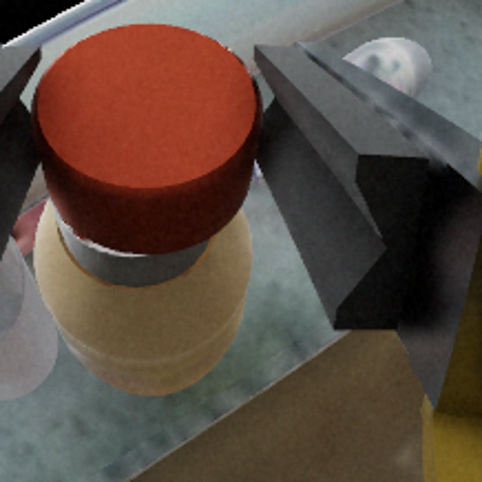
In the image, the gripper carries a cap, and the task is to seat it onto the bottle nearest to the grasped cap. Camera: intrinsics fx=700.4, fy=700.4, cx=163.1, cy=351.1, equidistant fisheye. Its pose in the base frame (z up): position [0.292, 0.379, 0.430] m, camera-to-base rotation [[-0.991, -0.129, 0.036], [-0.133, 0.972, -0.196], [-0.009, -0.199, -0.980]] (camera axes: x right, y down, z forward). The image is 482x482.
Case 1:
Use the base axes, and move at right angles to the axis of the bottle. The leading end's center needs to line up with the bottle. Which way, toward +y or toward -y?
-y

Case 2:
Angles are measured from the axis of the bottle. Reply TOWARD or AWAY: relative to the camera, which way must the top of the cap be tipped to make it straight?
TOWARD

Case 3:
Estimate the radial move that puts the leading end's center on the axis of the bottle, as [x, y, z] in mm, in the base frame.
[3.6, -1.1, 0.0]

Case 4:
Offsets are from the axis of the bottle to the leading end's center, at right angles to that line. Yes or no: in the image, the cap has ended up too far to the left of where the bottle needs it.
No

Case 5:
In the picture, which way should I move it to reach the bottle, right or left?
left

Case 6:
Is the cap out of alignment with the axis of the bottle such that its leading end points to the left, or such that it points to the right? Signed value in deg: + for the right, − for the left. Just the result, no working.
-1.5

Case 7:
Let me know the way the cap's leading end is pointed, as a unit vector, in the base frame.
[-0.01, 0.14, -0.99]

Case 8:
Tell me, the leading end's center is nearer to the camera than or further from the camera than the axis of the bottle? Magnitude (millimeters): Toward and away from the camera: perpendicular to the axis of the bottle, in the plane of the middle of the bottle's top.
1.9 mm nearer

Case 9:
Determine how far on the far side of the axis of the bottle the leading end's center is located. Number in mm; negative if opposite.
-1.9

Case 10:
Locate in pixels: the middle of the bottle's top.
[133, 179]

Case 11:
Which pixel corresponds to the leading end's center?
[148, 163]

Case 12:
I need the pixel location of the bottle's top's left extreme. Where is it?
[47, 188]

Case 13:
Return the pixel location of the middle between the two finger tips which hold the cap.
[147, 93]

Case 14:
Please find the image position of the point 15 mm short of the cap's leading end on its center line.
[146, 115]

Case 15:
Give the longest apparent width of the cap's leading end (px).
206

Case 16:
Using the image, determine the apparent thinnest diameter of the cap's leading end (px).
167

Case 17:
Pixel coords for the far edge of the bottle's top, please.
[126, 106]

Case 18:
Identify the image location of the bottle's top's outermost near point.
[140, 261]

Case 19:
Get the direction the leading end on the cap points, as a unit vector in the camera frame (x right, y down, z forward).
[0.00, 0.33, 0.94]

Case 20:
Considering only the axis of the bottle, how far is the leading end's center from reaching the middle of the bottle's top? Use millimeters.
10.5 mm

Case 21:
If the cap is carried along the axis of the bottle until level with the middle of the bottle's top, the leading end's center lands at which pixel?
[149, 186]

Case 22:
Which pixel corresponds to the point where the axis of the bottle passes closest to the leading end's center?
[130, 156]

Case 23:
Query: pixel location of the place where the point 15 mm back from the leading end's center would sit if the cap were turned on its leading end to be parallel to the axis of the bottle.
[145, 125]
